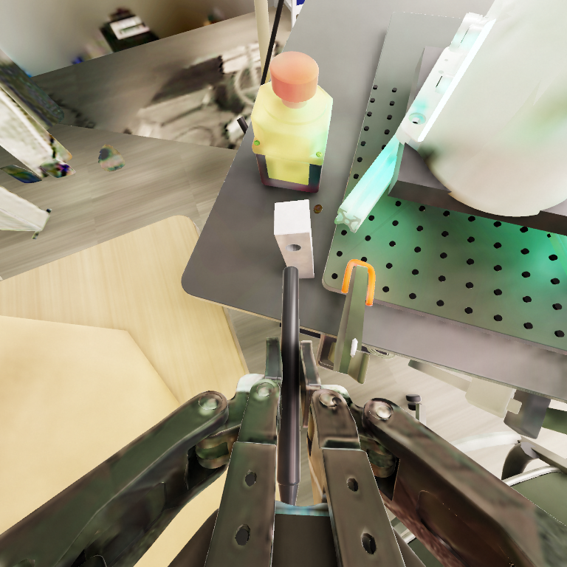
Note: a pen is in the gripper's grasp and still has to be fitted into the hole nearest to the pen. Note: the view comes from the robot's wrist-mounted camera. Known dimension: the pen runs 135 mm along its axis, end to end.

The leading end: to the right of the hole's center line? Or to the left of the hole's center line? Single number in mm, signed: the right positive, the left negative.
-1.9
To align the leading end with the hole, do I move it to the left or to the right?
right
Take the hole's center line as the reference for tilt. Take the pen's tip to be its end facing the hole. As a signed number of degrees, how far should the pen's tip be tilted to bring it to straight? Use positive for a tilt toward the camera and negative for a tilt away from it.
+11.7°
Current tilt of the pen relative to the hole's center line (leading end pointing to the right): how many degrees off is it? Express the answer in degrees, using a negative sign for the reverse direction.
0.7
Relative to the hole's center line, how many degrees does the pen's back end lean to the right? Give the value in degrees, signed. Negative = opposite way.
-0.7
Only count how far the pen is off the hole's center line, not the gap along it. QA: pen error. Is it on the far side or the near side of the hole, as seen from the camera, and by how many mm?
Near side, 2.5 mm
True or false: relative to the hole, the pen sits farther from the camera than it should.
False
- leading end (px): (290, 269)
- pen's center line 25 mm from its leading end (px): (290, 300)
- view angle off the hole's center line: 63.0°
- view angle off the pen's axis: 56.9°
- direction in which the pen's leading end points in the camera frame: [0.02, -0.87, 0.49]
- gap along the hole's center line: 18.2 mm
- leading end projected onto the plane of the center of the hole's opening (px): (290, 246)
